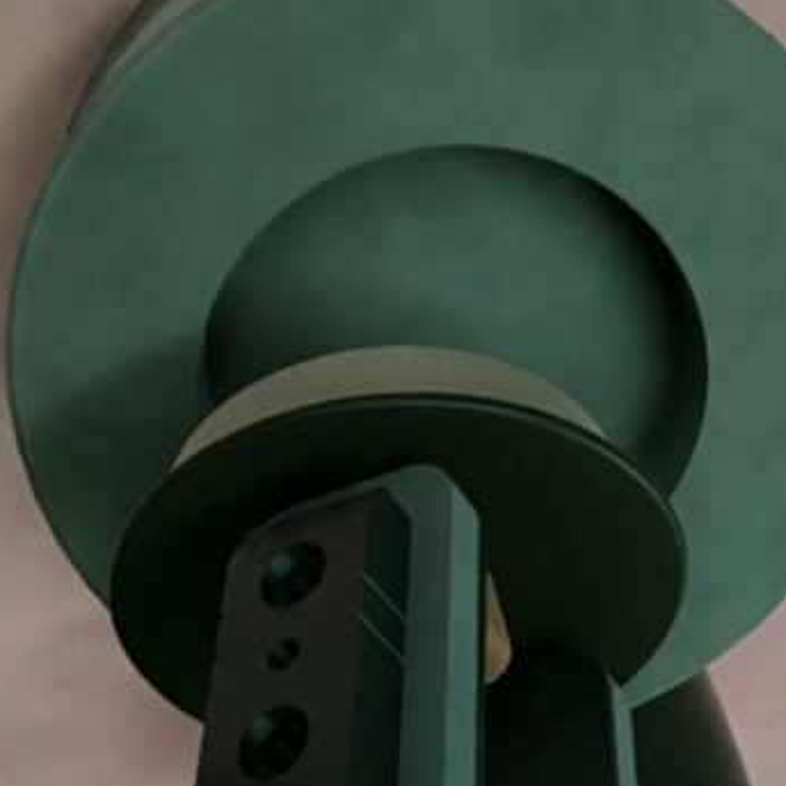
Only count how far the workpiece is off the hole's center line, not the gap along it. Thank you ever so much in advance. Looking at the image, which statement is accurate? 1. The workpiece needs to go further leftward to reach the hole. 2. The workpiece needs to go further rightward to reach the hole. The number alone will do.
2
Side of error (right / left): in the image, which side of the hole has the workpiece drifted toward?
Left
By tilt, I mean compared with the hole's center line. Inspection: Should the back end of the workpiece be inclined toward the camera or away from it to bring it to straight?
The back end should be inclined 19° toward the camera.
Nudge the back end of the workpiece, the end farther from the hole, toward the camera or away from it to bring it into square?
Toward the camera
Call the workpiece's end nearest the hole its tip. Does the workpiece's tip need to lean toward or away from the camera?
It needs to lean away from the camera.
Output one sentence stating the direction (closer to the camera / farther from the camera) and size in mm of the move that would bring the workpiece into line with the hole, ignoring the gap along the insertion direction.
Move it 5 mm closer to the camera.
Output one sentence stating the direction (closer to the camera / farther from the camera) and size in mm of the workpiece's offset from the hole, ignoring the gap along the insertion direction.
The workpiece is 5 mm farther from the camera.
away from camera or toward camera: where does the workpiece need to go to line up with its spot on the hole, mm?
toward camera, 5 mm
